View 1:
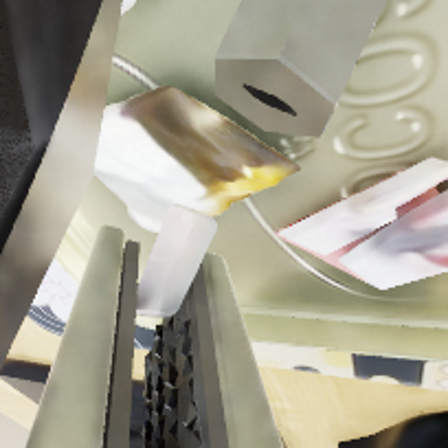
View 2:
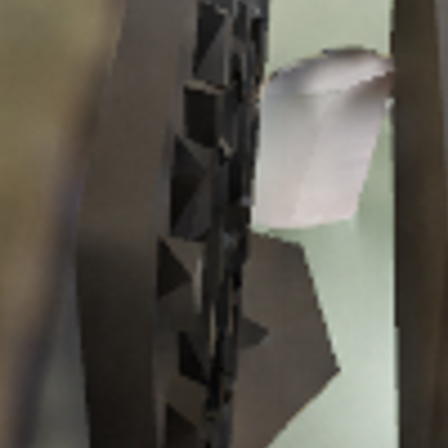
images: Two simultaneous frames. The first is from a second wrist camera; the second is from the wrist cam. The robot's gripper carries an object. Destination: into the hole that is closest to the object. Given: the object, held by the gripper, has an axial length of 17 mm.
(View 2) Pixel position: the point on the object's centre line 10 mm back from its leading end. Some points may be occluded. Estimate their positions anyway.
(316, 128)
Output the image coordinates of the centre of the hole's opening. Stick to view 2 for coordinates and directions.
(211, 334)
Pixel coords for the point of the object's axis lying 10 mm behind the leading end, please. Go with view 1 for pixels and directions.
(167, 276)
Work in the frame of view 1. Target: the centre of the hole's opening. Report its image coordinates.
(270, 100)
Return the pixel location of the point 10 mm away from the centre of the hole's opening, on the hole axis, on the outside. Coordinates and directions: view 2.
(236, 300)
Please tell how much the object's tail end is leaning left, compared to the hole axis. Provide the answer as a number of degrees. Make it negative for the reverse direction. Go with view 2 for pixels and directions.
3
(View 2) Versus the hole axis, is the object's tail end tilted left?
yes
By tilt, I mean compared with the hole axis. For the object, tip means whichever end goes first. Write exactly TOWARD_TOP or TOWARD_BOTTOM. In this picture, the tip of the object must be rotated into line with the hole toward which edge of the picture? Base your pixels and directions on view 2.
TOWARD_TOP
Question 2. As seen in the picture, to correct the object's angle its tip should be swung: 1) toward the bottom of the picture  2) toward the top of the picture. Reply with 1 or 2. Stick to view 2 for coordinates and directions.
2
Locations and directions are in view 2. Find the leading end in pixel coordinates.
(290, 220)
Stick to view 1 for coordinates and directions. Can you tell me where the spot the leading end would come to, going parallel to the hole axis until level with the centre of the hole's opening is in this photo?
(248, 102)
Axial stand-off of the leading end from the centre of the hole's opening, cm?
1.7 cm
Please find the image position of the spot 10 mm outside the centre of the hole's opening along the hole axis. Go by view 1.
(237, 168)
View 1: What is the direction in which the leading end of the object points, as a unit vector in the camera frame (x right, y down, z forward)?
[0.41, -0.89, -0.20]
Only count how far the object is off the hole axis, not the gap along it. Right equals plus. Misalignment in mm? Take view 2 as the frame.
2 mm
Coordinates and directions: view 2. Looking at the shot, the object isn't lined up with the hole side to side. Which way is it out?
Right
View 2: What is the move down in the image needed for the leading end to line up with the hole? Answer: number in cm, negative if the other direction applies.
0.3
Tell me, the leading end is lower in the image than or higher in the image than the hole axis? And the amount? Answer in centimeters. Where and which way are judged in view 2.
0.3 cm higher
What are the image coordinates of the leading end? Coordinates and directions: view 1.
(196, 210)
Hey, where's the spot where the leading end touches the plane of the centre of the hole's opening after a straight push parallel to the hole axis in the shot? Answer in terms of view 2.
(241, 286)
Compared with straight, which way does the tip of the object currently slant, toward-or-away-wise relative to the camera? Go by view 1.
Toward the camera
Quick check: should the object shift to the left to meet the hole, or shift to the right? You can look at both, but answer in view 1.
It should shift to the right.
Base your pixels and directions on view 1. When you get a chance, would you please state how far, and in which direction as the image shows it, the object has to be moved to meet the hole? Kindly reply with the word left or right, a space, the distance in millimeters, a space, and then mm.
right 2 mm
